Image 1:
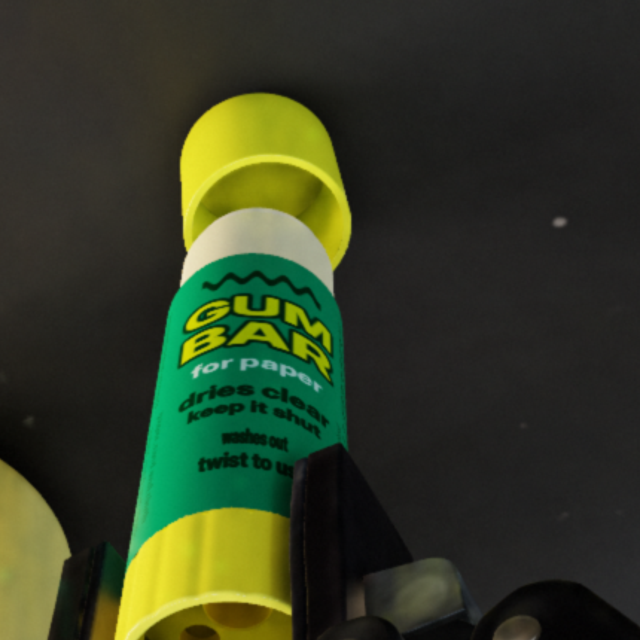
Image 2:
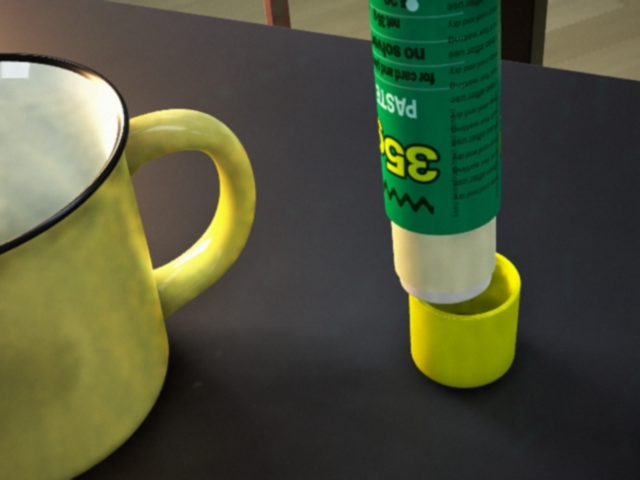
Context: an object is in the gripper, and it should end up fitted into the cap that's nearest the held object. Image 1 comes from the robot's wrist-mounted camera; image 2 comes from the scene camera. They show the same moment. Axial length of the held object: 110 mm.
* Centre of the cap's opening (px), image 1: x=267, y=230
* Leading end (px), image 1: x=258, y=267
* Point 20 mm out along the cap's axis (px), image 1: x=276, y=287
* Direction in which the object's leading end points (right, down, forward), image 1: [0.03, -0.48, 0.88]
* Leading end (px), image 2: x=445, y=277
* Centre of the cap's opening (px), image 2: x=464, y=280
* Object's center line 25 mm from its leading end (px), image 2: x=442, y=199
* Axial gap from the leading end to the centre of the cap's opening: 3.7 mm
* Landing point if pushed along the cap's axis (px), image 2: x=445, y=287
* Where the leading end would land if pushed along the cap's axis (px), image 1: x=257, y=257
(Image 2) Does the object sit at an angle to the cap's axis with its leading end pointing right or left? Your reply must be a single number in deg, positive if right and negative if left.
+2
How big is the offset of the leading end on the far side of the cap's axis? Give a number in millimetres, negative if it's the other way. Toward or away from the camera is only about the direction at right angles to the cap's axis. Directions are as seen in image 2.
-3.2
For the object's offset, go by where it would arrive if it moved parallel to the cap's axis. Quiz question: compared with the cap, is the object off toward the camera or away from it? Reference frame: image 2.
Toward it
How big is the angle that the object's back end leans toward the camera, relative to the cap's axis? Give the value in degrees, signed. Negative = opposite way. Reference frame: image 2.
-6
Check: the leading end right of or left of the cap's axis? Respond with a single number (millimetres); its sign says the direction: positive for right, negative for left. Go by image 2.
-5.1
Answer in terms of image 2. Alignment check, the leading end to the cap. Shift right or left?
Right
